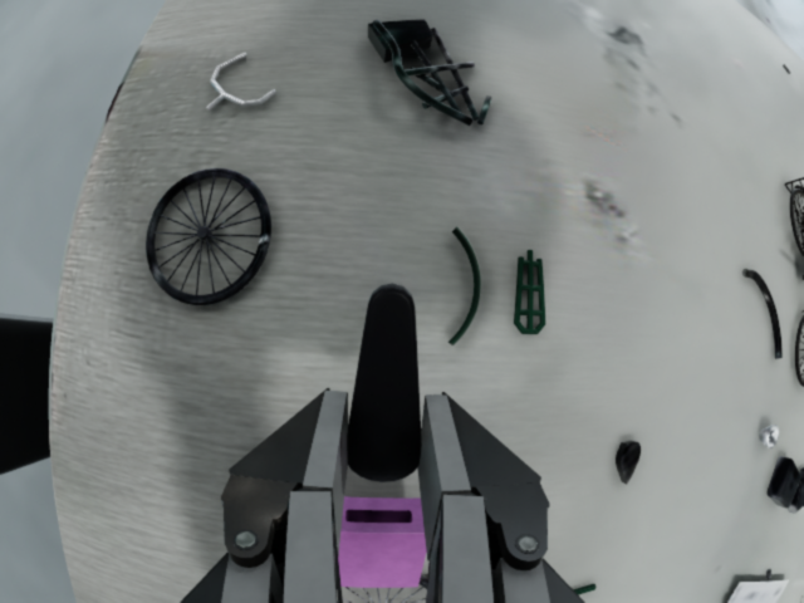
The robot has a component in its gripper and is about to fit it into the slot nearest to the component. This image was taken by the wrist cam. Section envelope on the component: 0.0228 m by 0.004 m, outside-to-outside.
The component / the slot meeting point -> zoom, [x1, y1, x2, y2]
[190, 223, 570, 603]
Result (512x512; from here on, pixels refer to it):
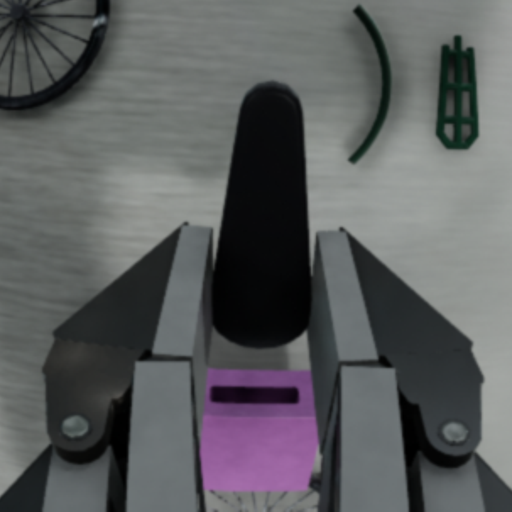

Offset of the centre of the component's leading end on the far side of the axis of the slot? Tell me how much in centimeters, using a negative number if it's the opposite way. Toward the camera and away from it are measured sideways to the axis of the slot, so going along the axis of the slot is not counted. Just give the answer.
-0.79

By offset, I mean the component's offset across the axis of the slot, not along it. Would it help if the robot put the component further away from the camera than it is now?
Yes

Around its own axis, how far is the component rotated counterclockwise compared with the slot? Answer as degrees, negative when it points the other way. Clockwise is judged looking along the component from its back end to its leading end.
-2

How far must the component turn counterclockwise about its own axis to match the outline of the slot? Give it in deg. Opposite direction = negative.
2

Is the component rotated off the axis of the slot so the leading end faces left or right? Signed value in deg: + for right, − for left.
1

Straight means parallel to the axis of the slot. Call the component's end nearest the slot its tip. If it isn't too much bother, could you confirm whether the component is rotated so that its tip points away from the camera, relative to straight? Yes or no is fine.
Yes

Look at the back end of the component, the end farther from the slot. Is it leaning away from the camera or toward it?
Toward it
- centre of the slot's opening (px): (254, 395)
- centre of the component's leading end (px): (259, 344)
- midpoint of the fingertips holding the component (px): (261, 283)
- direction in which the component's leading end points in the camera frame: [-0.06, 0.92, 0.39]
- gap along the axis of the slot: 2.92 cm
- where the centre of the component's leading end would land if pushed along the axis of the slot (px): (253, 416)
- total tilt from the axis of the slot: 4°
